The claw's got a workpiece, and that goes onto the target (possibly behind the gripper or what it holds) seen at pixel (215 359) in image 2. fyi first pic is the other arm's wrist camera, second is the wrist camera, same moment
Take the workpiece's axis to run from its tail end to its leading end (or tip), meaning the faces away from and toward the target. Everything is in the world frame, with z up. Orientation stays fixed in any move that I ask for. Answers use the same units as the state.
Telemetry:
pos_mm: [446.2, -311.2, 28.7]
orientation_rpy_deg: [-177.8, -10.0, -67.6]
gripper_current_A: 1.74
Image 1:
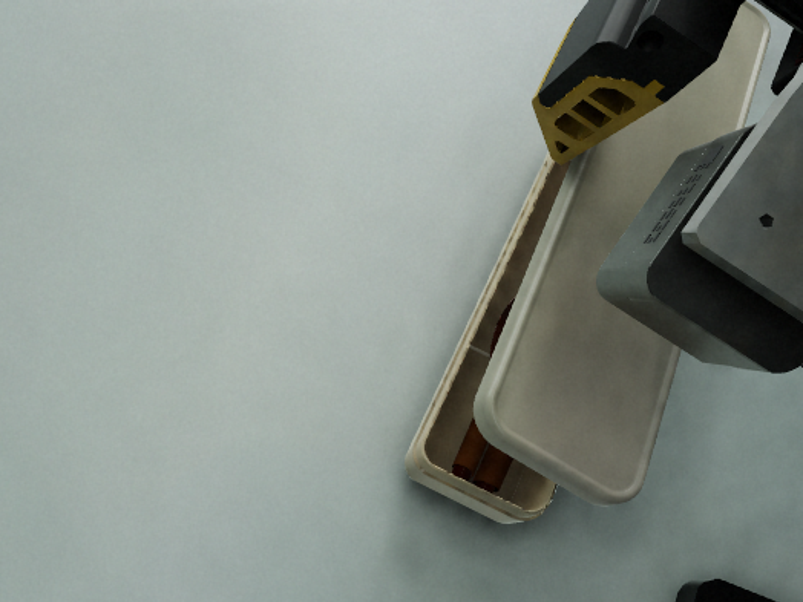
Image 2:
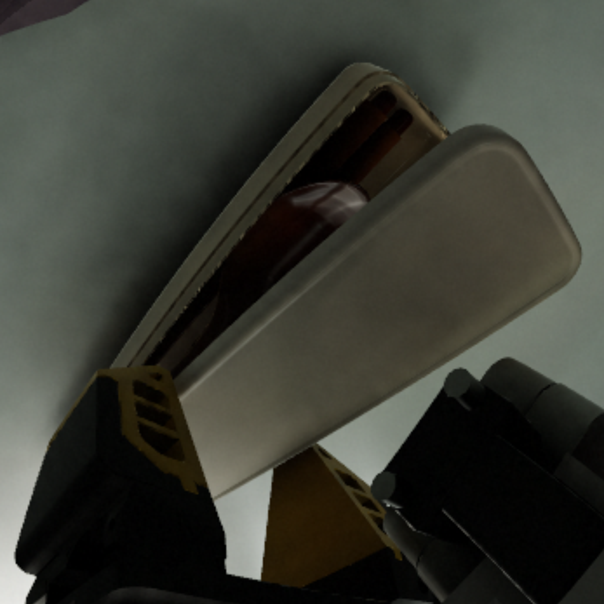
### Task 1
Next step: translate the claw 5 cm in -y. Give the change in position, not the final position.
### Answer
[0.0, -50.0, 0.0]
